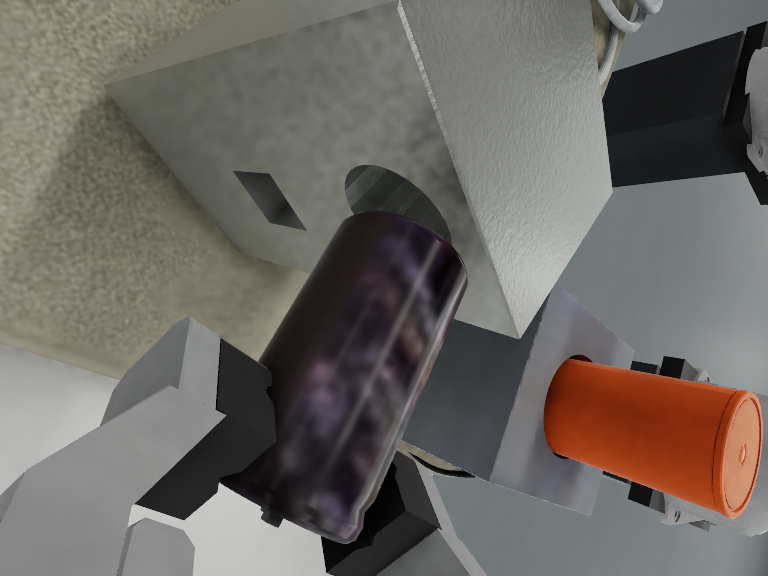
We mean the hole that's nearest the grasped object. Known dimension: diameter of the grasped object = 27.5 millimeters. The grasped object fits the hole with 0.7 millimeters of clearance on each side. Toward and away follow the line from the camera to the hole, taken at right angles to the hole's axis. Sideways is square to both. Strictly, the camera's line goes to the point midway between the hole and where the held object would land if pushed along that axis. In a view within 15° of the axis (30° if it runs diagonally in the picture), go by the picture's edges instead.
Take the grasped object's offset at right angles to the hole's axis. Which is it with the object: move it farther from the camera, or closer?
Move it farther from the camera, 9 mm.
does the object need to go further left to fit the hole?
yes
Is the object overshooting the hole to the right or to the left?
right
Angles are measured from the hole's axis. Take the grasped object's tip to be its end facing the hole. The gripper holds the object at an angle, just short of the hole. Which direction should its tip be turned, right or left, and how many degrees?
Right, 11 degrees
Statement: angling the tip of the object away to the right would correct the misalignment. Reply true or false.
true
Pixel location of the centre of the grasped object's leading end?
(405, 253)
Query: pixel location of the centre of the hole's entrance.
(395, 219)
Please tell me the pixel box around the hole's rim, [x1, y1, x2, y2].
[344, 164, 451, 266]
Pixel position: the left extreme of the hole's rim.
(346, 175)
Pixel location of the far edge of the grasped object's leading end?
(384, 274)
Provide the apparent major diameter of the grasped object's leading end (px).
137 px
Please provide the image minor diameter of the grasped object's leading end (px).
65 px
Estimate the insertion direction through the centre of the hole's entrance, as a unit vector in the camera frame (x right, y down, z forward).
[0.59, -0.70, 0.40]
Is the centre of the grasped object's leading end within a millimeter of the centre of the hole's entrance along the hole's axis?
no
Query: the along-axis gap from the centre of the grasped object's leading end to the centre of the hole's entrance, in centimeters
1.0 cm
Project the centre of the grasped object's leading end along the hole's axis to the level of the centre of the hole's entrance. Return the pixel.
(431, 222)
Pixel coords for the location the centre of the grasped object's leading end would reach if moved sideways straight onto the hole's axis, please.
(370, 248)
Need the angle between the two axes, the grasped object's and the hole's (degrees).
11°
